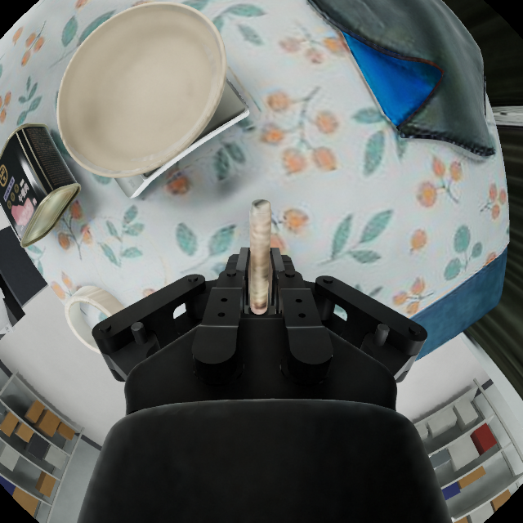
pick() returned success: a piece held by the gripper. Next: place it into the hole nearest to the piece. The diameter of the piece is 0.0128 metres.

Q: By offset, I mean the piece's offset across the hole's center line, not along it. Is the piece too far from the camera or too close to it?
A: Too close to the camera, by 4 mm.
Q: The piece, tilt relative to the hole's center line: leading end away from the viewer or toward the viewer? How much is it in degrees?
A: 9° away
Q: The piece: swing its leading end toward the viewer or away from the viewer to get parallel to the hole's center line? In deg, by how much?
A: 9° toward
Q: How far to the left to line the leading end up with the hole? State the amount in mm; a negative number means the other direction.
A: 0
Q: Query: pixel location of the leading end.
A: [258, 310]
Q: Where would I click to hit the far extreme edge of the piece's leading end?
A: [258, 306]
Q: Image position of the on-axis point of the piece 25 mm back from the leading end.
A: [259, 286]
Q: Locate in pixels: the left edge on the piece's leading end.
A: [252, 310]
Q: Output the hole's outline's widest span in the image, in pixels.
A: 22
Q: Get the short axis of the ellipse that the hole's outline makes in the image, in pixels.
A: 13
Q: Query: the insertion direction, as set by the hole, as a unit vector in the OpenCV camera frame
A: [-0.01, 0.91, 0.42]
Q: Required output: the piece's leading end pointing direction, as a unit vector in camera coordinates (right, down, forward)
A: [-0.02, 0.83, 0.56]
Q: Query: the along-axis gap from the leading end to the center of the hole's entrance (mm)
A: 2
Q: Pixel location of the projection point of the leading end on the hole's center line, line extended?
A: [258, 308]
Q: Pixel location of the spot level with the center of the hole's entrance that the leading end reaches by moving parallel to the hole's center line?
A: [258, 313]
